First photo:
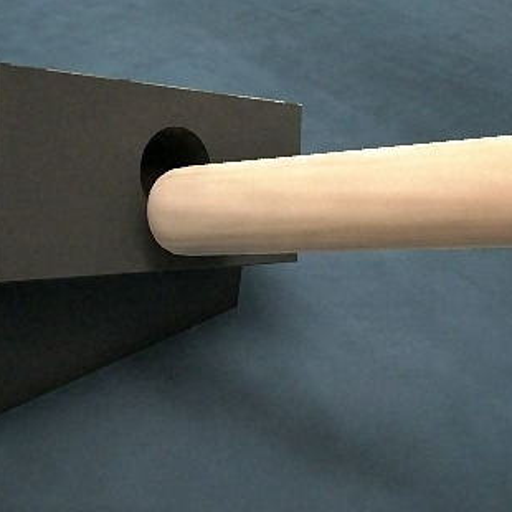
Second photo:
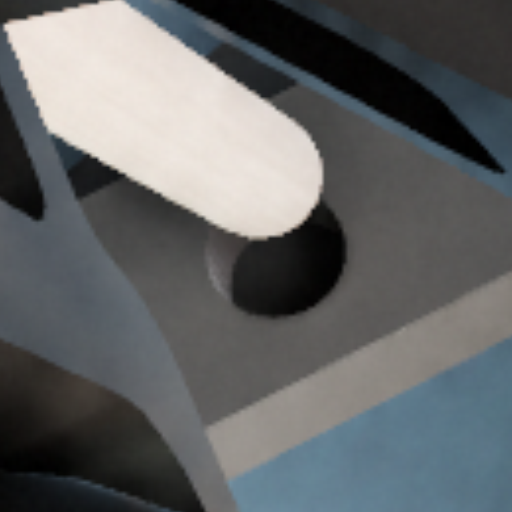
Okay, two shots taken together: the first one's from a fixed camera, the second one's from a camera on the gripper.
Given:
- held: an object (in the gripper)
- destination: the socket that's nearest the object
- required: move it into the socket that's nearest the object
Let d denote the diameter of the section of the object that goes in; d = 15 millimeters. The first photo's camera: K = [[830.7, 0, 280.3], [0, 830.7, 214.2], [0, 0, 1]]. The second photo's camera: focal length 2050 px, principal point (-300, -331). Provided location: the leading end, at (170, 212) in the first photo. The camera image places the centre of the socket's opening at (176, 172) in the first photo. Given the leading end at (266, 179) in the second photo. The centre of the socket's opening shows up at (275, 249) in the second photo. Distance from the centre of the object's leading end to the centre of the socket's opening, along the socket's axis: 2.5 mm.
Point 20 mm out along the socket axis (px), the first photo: (259, 173)
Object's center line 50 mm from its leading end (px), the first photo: (452, 194)
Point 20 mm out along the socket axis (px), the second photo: (232, 181)
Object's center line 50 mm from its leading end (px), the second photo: (97, 57)
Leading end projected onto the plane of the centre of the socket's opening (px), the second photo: (271, 187)
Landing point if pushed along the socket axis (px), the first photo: (161, 211)
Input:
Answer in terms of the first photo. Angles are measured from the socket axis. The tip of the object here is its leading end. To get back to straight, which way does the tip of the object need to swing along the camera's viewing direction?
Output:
Away from the camera
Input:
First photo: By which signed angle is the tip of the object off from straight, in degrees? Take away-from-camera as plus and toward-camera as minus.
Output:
-9.4°
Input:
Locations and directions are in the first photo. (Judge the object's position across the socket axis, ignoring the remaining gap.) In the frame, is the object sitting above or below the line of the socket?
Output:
Below
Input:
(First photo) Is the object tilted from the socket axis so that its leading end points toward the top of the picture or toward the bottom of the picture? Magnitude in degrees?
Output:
Down, 5.1 deg
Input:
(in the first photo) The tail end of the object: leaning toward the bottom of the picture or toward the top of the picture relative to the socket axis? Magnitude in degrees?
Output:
Up, 5.1 deg
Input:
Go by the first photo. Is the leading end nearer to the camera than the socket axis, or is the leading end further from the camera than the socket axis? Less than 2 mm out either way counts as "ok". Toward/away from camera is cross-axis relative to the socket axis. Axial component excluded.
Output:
Nearer
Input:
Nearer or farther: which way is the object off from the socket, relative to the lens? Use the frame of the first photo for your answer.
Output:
Nearer
